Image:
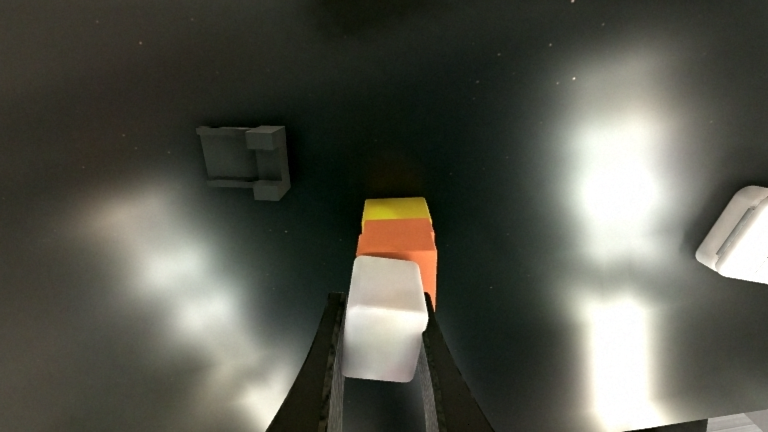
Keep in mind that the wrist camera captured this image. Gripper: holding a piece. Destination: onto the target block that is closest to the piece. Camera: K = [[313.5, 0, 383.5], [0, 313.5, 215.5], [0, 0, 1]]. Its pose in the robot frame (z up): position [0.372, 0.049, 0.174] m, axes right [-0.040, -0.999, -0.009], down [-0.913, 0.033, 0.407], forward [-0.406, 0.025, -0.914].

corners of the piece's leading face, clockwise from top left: (355, 253), (420, 260), (406, 322), (348, 316)
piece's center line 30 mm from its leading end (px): (382, 345)
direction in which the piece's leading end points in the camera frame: [0.00, -0.41, 0.91]

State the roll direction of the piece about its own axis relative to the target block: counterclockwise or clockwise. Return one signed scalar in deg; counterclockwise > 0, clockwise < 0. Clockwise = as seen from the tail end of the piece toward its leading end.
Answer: -10

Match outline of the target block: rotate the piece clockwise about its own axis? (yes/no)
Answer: no

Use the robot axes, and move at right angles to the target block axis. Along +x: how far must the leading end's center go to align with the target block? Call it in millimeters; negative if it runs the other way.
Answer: 0
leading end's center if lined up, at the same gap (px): (397, 290)
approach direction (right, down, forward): [0.01, -0.41, 0.91]

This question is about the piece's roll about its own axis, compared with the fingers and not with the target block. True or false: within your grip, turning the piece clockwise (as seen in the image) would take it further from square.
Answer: True

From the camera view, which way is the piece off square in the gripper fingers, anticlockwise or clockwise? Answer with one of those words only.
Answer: clockwise
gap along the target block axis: 2 mm

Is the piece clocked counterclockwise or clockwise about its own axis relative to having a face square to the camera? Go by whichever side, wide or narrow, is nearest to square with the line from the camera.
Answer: clockwise

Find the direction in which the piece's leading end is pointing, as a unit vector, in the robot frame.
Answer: [0.00, 0.01, -1.00]

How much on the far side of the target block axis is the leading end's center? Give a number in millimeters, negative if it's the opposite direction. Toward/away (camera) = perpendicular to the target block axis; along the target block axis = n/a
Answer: 0
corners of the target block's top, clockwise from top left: (355, 252), (437, 249), (435, 317), (361, 319)
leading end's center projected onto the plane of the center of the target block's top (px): (382, 286)
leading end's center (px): (382, 289)

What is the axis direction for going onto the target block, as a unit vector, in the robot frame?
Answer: [0.00, 0.00, -1.00]

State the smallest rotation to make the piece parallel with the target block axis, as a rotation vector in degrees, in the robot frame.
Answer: [-1, 0, 0]
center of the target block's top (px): (397, 286)
